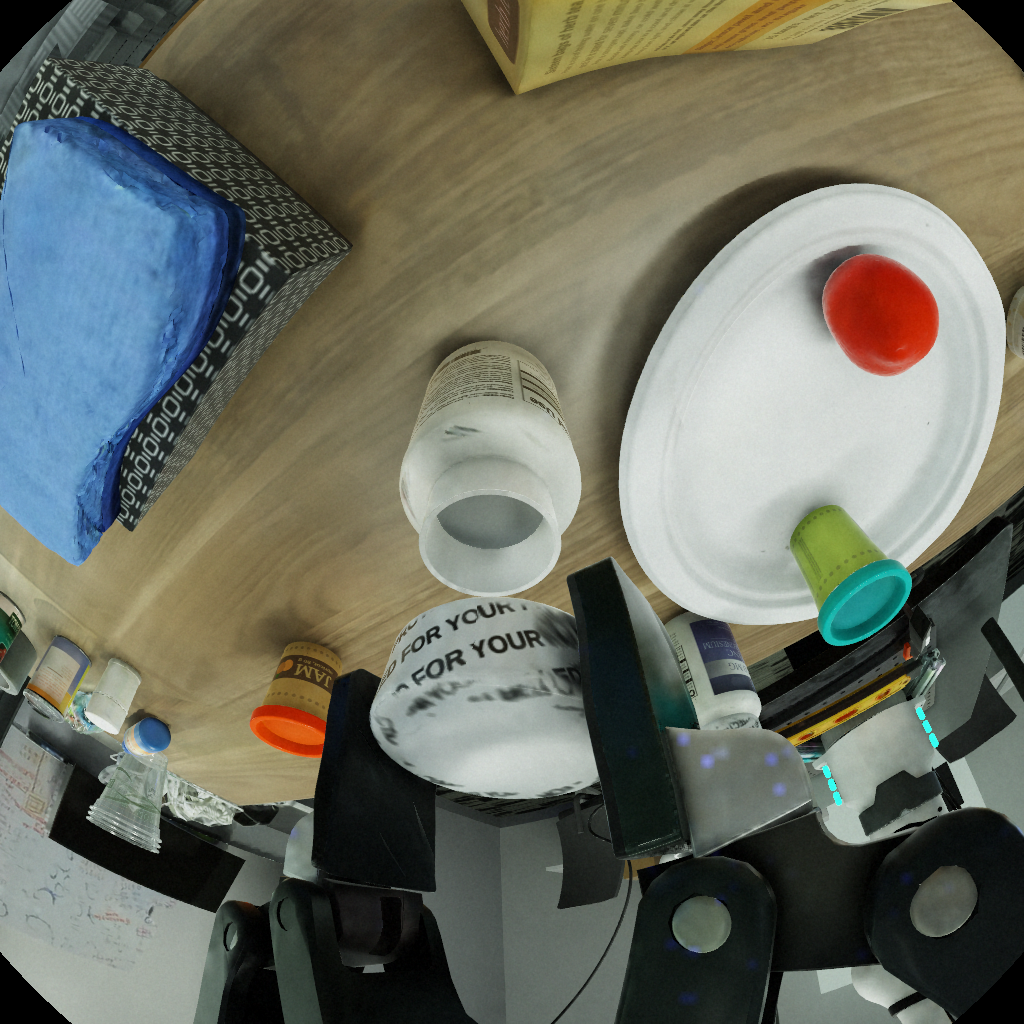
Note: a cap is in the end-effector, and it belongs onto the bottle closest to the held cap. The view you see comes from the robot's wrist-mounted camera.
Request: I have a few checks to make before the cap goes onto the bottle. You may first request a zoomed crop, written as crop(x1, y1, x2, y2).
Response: crop(260, 430, 730, 900)
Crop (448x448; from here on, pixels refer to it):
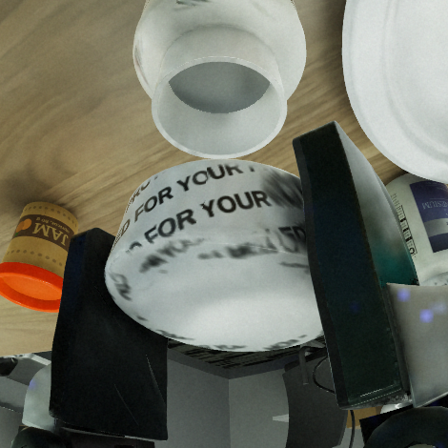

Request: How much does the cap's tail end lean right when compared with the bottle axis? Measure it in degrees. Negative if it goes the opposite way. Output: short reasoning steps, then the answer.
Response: Leading end at [234, 229]
10 mm back along its center line: [230, 275]
If it were straight, that would be at [235, 278]
The difference has a component of 5.6 px left
At about 6.04 px/mm, that's 5.6 / 6.04 = 0.9 mm
Its tail end leans asin(0.9 / 10) = 5° that way, so its leading end points right
=> -5

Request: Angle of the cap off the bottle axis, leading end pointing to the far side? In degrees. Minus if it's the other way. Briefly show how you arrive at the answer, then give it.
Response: If it were straight, the cap would be seen about 56° from end-on
It's seen about 51° from end-on
Its tail end leans 56 - 51 = 5° to the near side, so its leading end points to the far side
=> 5

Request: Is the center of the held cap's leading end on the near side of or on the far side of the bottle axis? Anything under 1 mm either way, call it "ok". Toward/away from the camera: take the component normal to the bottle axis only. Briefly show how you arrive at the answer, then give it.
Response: Leading end at [234, 229], bottle at [219, 113]
Gap along the axis ≈ 29.9 mm
Pushed straight on, it lands at [230, 119]
Its miss has a component of 6.2 px to the far side
Scale that way ≈ 3.29 px/mm
Offset = 6.2 / 3.29 = 1.9 mm
=> Far side

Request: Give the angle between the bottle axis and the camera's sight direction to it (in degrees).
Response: 41

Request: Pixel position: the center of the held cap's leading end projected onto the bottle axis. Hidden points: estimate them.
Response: [219, 224]
